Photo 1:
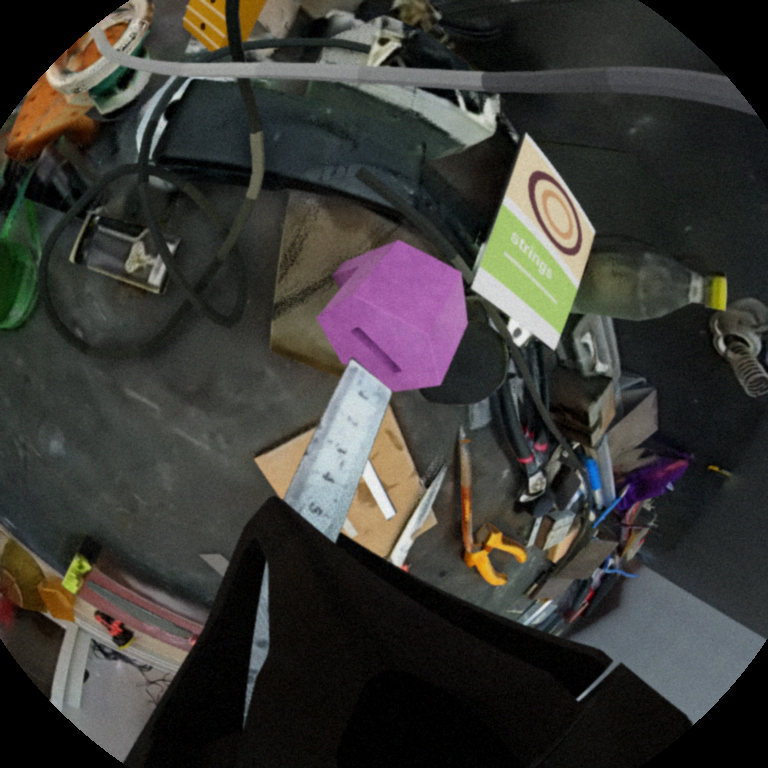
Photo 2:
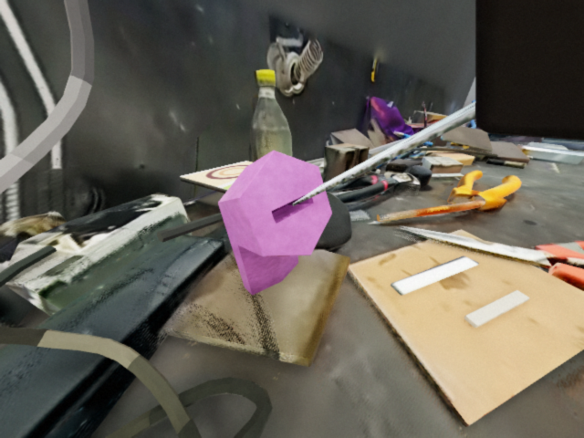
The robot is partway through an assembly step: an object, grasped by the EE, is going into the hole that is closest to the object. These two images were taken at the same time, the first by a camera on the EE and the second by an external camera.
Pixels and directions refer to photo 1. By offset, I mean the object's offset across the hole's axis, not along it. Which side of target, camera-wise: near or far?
Near.

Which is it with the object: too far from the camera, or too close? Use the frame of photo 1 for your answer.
Too close to the camera, 4 mm.

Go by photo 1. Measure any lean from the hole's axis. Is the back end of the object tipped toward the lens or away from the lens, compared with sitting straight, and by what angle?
Toward the lens, 11°

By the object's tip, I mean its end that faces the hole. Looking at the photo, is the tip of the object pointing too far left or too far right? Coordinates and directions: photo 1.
It's pointing too far left.

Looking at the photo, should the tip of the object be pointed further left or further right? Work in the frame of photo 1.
It should be pointed further right.

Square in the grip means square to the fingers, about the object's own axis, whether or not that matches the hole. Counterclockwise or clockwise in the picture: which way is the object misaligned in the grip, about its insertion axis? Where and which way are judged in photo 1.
counterclockwise

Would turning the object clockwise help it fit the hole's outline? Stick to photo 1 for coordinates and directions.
Yes.

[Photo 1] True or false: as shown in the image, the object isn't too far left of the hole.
True

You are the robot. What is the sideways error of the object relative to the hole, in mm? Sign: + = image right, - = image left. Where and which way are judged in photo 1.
+3 mm
